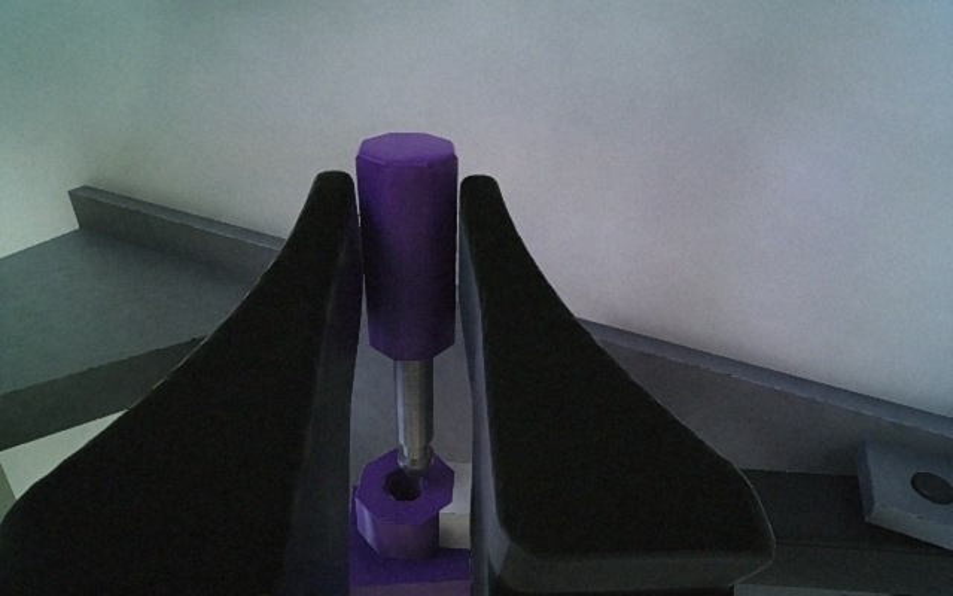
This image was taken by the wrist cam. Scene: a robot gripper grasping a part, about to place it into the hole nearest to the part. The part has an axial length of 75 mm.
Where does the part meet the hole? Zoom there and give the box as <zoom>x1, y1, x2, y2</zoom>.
<zoom>330, 380, 520, 570</zoom>
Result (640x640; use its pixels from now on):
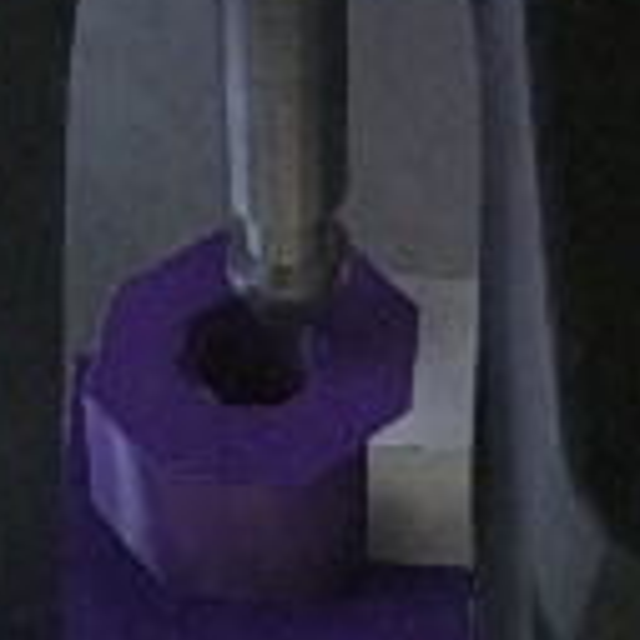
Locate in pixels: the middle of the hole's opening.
[258, 350]
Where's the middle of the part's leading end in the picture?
[290, 309]
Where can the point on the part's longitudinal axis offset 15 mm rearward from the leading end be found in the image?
[285, 147]
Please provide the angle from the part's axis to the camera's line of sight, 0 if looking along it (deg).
42°
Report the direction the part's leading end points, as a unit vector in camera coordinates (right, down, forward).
[-0.03, 0.85, 0.53]
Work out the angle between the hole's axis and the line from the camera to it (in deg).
43°
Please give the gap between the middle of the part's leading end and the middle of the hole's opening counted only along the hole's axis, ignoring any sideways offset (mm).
3 mm
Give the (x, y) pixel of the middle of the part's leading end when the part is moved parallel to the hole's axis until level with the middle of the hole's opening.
[290, 346]
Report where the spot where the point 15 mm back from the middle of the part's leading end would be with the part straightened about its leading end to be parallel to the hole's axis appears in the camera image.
[287, 140]
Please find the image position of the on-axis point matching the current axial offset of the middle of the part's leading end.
[257, 313]
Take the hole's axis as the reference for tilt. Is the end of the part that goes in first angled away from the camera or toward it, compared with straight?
away
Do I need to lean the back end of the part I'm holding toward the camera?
No.
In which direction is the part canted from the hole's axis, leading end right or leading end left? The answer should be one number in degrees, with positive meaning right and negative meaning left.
0
